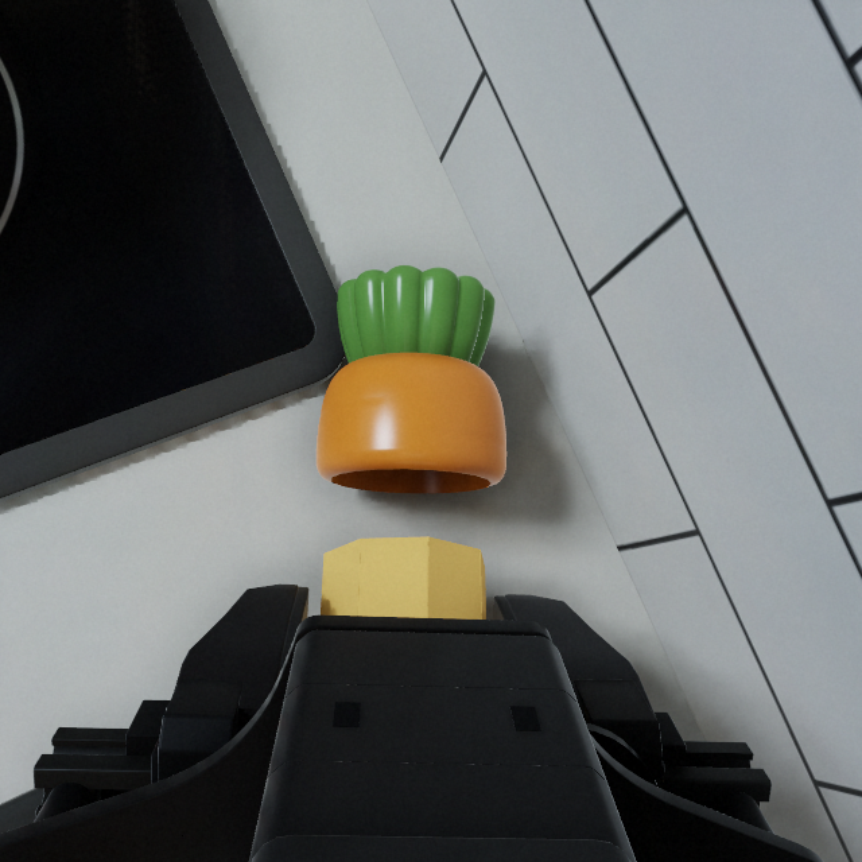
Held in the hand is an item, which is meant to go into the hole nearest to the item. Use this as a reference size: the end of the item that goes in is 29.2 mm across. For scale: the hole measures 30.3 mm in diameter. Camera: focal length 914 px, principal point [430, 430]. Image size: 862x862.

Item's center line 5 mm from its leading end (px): [405, 585]
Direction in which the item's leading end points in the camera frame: [0.01, -0.92, 0.40]
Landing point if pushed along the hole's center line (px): [408, 481]
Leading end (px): [406, 560]
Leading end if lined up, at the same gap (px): [408, 560]
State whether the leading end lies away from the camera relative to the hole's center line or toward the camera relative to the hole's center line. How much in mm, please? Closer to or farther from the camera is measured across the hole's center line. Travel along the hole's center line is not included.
Away, 0.1 mm
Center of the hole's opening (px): [410, 481]
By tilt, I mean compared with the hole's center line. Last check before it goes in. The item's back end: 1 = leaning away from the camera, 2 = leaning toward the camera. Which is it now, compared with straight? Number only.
2
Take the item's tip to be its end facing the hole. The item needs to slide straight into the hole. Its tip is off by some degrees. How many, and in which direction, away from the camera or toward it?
12 degrees, away from the camera.
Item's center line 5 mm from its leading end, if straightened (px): [405, 586]
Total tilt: 12 deg
